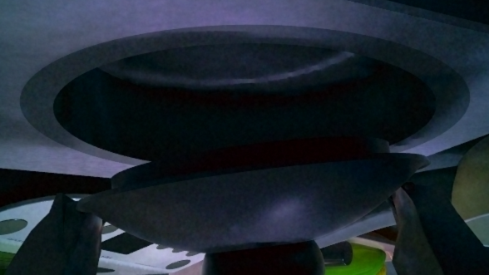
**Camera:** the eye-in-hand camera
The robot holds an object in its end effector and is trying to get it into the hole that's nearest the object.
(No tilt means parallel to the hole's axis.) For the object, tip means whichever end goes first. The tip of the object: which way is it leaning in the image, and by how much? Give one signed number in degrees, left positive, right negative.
6.7°
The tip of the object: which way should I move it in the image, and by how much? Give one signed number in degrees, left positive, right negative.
-6.7°
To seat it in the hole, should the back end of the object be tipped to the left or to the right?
left
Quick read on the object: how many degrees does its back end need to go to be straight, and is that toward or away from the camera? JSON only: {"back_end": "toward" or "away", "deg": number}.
{"back_end": "toward", "deg": 7.7}
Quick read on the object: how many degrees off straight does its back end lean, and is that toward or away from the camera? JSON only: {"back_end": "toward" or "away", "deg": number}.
{"back_end": "away", "deg": 7.7}
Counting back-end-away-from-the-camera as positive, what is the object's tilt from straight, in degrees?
7.7 degrees
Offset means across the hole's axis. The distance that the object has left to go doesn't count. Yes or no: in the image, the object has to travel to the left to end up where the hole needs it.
Yes
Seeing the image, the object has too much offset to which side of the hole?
The right
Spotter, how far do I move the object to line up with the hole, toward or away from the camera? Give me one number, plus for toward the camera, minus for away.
+3.9 mm
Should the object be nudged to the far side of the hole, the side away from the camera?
No
